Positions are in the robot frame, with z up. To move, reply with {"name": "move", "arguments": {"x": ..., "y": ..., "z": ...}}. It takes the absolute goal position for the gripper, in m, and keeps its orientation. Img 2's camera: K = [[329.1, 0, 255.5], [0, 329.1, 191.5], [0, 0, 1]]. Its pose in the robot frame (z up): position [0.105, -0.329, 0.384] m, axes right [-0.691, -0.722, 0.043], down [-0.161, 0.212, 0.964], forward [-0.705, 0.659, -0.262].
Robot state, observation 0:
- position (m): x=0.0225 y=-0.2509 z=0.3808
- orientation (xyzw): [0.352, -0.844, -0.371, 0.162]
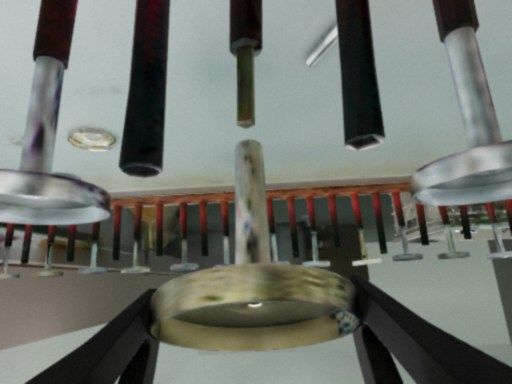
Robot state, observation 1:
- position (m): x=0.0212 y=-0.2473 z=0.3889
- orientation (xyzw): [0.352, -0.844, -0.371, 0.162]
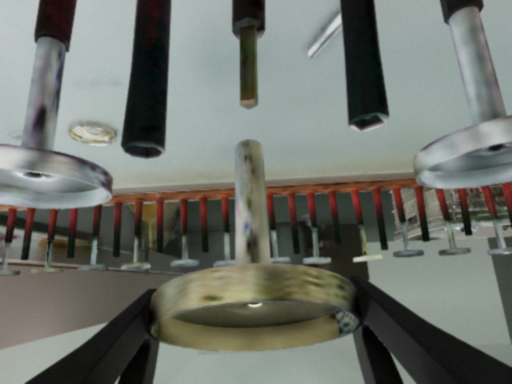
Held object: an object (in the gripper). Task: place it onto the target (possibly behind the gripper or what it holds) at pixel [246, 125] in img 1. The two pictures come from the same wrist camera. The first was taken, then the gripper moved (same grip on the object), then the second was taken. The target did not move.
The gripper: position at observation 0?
x=0.0225 y=-0.2509 z=0.3808
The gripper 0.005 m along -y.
{"name": "move", "arguments": {"x": 0.0212, "y": -0.2523, "z": 0.3889}}
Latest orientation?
[0.352, -0.844, -0.371, 0.162]
